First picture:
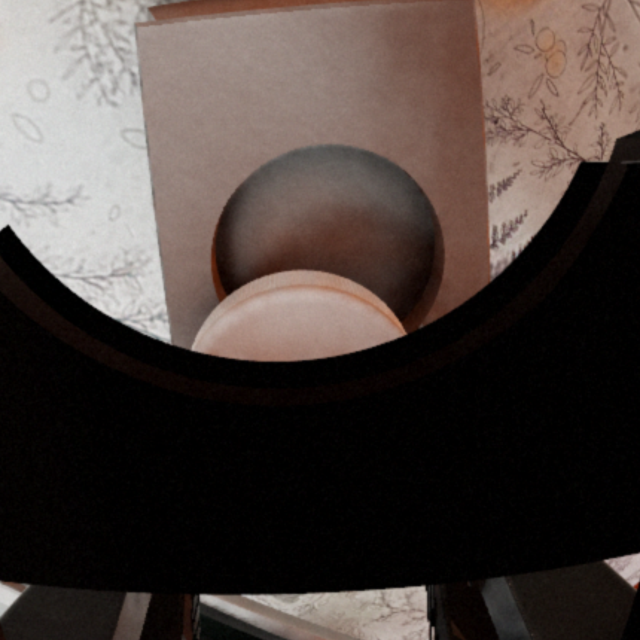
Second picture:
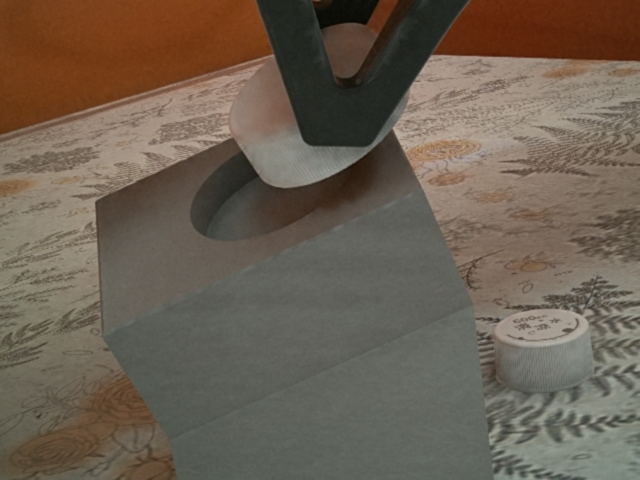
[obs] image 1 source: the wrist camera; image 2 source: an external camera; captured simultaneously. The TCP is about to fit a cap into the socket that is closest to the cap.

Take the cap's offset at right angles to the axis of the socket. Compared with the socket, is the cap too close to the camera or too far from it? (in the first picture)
Too far
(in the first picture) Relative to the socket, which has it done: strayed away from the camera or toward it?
away
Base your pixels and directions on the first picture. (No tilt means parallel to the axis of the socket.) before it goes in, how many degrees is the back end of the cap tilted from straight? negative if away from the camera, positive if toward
+8°
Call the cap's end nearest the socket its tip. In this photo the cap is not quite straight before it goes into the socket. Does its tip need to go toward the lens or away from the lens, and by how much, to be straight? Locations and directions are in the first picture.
Toward the lens, 8°
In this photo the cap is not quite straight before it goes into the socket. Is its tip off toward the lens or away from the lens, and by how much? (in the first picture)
Away from the lens, 8°
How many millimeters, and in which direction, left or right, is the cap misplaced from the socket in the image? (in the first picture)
7.6 mm, left
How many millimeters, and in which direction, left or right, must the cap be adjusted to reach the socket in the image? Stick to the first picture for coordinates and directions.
7.6 mm, right
